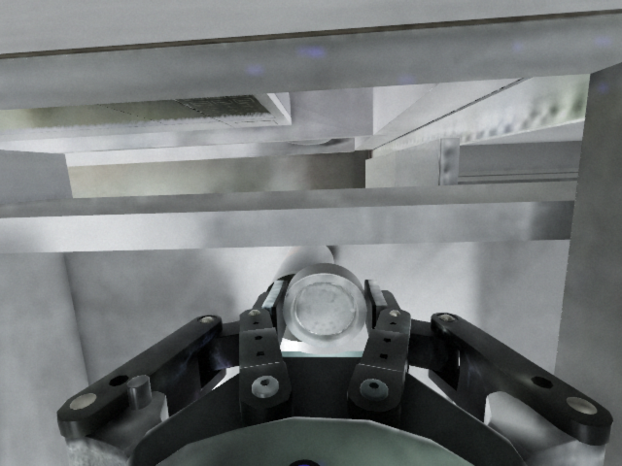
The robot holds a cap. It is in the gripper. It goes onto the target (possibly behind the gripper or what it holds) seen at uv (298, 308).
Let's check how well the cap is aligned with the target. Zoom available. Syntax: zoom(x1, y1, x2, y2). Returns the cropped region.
zoom(160, 180, 420, 440)
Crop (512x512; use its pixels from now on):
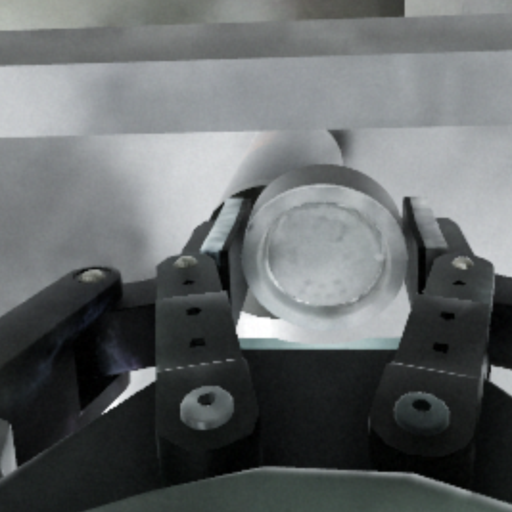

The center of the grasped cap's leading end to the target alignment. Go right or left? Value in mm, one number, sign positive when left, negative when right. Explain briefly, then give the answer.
Leading end at (325, 234), target at (272, 253)
Gap along the axis ≈ 8.9 mm
Pushed straight on, it lands at (325, 222)
Its miss has a component of 48.7 px right
Scale that way ≈ 3.59 px/mm
Offset = 48.7 / 3.59 = 13.6 mm
Answer: 13.6

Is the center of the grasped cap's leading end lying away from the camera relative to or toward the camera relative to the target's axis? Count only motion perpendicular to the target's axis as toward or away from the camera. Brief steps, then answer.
Leading end at (325, 234), target at (272, 253)
Gap along the axis ≈ 8.9 mm
Pushed straight on, it lands at (325, 222)
Its miss has a component of 37.9 px toward the camera
Scale that way ≈ 3.36 px/mm
Offset = 37.9 / 3.36 = 11.3 mm
Answer: Toward
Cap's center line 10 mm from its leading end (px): (324, 255)
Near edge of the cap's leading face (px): (335, 164)
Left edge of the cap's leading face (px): (248, 225)
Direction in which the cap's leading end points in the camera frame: [0.06, -0.31, 0.95]
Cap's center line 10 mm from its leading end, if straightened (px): (324, 251)
